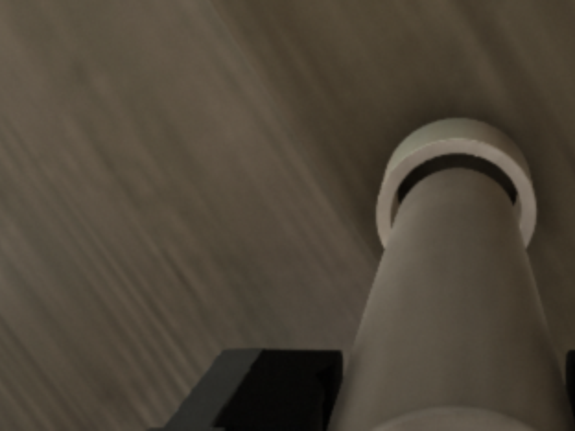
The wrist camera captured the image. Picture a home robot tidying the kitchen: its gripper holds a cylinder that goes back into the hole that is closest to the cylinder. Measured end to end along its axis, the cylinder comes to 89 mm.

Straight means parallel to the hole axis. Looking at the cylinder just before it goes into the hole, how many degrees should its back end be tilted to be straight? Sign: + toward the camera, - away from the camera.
-11°
